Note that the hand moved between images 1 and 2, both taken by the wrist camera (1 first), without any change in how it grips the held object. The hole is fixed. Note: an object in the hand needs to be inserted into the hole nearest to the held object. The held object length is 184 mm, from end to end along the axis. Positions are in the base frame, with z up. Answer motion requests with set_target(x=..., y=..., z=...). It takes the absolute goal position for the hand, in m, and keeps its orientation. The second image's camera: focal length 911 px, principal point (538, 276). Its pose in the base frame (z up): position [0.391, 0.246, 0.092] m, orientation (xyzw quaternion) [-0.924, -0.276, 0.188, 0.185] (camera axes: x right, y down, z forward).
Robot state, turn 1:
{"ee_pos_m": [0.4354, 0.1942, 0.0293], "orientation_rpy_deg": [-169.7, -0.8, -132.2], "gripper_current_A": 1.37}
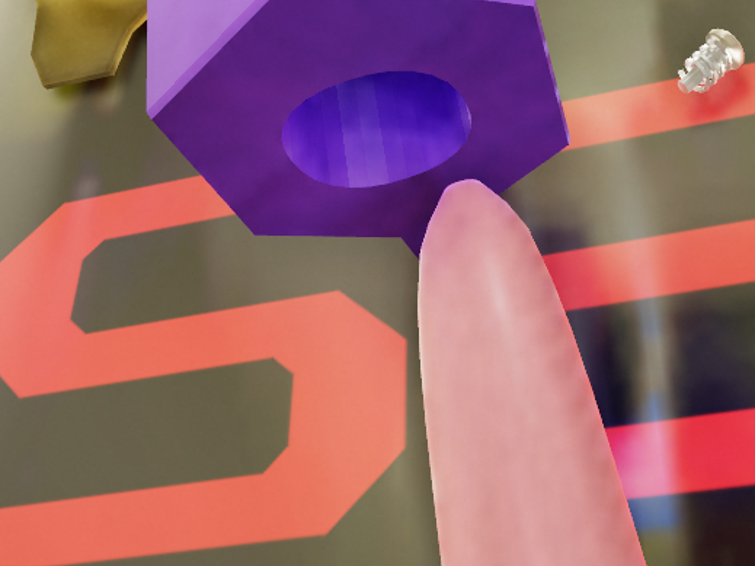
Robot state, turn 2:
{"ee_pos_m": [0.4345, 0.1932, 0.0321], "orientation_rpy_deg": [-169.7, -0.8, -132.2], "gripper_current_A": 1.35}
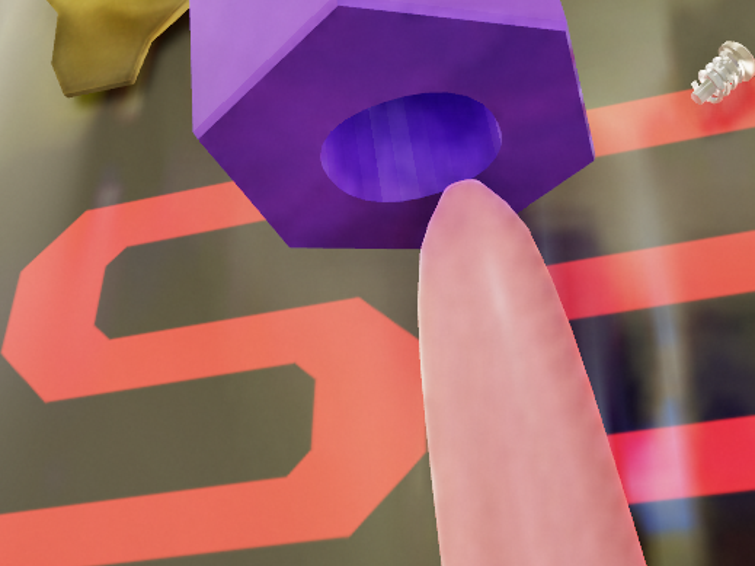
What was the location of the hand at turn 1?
[0.4354, 0.1942, 0.0293]

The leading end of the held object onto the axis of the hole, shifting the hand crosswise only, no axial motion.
set_target(x=0.4324, y=0.1908, z=0.0309)

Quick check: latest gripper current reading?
1.35 A
